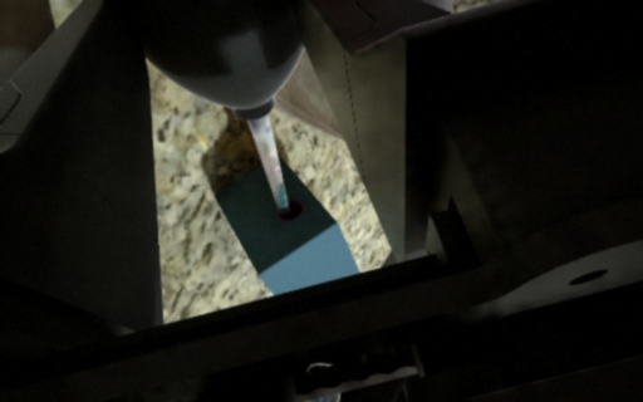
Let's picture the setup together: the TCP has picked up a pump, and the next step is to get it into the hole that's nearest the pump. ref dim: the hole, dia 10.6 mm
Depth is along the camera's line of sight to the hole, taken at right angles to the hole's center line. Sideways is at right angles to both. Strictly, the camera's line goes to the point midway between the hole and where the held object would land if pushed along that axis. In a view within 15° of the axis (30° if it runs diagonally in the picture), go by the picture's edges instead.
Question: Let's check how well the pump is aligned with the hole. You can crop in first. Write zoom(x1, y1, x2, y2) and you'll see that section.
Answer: zoom(220, 110, 350, 240)
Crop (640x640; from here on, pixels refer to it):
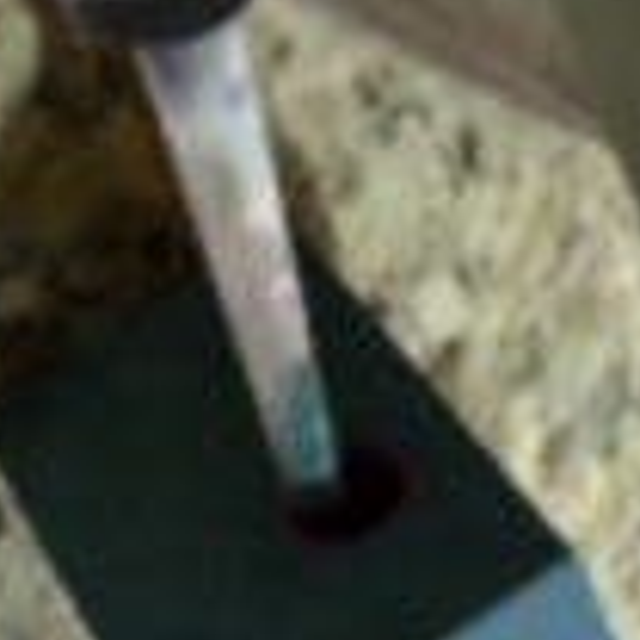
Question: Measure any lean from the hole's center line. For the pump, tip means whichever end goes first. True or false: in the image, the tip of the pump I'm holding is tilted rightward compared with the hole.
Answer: False
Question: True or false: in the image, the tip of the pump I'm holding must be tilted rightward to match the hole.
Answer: True
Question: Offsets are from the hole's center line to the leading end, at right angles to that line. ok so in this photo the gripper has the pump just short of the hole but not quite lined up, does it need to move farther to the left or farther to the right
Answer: farther to the right
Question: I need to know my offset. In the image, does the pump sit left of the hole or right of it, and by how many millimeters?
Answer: Left of it, 2 mm
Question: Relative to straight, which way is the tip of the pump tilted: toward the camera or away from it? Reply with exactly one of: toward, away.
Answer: away
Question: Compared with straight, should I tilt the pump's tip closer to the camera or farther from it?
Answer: Closer to the camera.
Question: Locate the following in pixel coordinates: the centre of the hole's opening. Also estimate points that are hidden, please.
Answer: (347, 494)
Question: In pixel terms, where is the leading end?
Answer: (318, 499)
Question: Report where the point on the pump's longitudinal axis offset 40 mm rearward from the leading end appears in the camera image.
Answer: (214, 154)
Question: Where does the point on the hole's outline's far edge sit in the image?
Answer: (326, 457)
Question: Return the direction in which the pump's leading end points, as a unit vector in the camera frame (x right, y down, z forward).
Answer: [0.12, 0.64, 0.75]
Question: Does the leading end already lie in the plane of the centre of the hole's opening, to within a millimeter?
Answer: yes
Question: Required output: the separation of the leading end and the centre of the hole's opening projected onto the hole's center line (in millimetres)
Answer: 1 mm
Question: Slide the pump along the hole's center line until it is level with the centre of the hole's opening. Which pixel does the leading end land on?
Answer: (321, 505)
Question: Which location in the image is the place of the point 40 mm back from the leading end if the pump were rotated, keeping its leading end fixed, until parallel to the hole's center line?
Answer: (125, 162)
